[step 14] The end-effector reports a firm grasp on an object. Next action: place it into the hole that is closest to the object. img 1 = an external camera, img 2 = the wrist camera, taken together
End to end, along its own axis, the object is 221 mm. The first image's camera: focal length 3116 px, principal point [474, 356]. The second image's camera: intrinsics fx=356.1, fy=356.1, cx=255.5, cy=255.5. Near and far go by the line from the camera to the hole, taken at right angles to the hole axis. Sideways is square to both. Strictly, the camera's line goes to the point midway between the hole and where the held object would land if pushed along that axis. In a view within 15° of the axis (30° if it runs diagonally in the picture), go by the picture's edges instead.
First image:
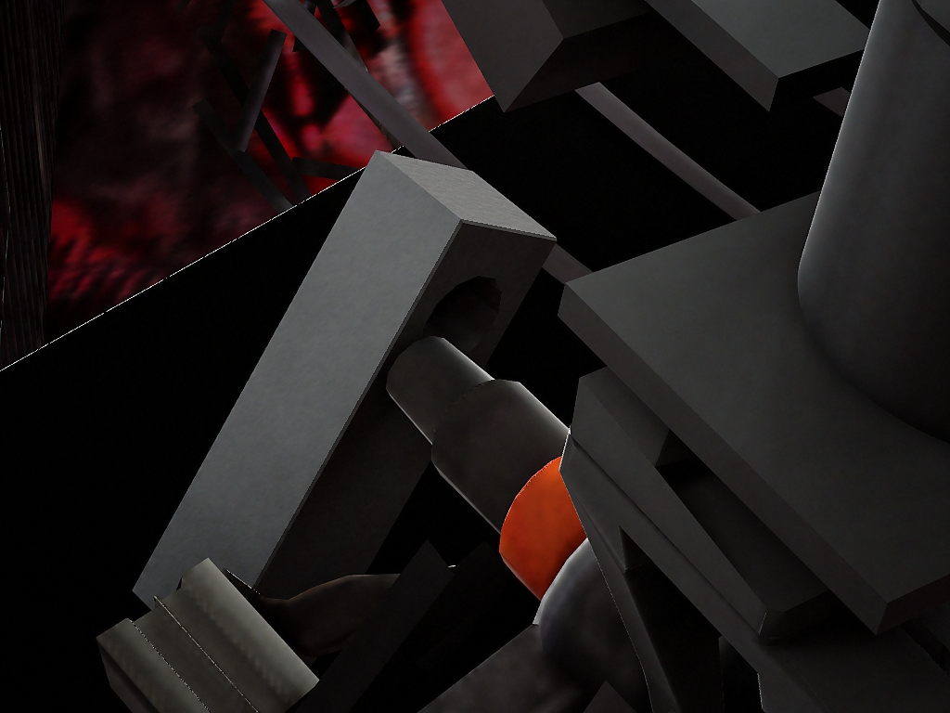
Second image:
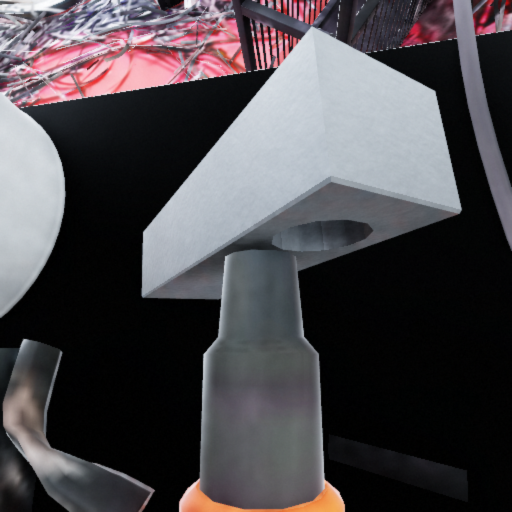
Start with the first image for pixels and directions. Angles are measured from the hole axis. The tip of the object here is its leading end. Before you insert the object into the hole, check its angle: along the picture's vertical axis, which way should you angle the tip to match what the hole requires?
Down
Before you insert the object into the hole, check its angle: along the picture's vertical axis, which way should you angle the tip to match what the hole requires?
Down
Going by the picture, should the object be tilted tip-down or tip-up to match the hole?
tip-down
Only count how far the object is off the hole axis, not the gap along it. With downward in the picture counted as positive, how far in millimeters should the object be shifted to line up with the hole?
-11.3 mm
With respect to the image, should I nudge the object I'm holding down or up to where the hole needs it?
up
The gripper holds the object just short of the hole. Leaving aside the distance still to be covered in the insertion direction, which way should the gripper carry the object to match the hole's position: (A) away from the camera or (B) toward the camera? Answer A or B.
A
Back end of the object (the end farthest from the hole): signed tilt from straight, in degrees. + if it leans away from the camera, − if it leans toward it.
-1.7°
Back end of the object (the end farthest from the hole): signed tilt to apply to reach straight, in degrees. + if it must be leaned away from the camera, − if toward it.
1.7°
